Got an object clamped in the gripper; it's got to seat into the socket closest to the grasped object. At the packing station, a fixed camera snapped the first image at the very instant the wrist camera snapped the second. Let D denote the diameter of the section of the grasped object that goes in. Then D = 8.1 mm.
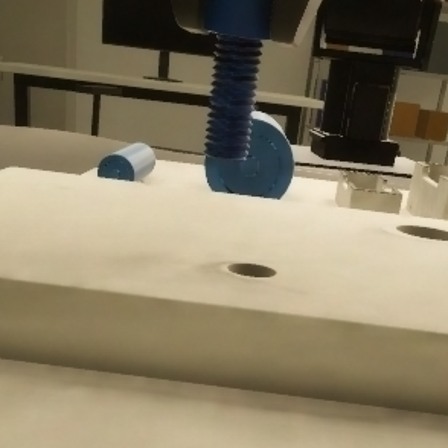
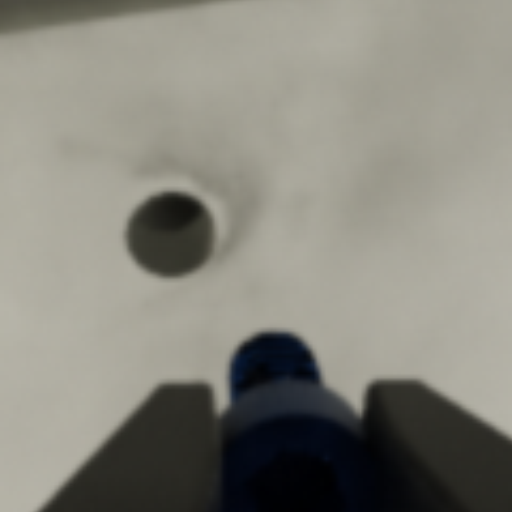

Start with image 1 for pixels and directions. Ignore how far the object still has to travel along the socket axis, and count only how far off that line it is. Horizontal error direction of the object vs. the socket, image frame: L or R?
L
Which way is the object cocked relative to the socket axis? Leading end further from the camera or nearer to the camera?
further
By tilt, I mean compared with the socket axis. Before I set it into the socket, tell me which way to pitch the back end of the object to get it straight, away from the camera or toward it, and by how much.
Away from the camera by 7°
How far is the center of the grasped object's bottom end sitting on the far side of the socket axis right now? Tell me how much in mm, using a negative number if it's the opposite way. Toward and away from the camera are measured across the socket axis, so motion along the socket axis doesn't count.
8
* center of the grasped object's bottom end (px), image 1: (225, 156)
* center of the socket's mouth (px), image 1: (251, 269)
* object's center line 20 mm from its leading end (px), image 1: (240, 34)
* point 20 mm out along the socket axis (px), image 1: (266, 156)
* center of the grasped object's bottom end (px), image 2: (272, 371)
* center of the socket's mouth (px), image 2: (171, 235)
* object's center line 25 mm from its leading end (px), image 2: (293, 480)
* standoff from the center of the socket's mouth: 18 mm
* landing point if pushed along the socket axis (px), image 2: (254, 295)
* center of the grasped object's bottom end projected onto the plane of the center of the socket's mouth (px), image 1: (215, 254)
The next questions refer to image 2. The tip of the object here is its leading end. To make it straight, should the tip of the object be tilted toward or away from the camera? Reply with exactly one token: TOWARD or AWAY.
TOWARD
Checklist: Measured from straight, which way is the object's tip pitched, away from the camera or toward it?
The tip is pitched 7° away from the camera.
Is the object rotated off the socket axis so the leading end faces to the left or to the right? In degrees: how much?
right, 1°
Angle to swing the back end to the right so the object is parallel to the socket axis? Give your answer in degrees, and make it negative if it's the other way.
1
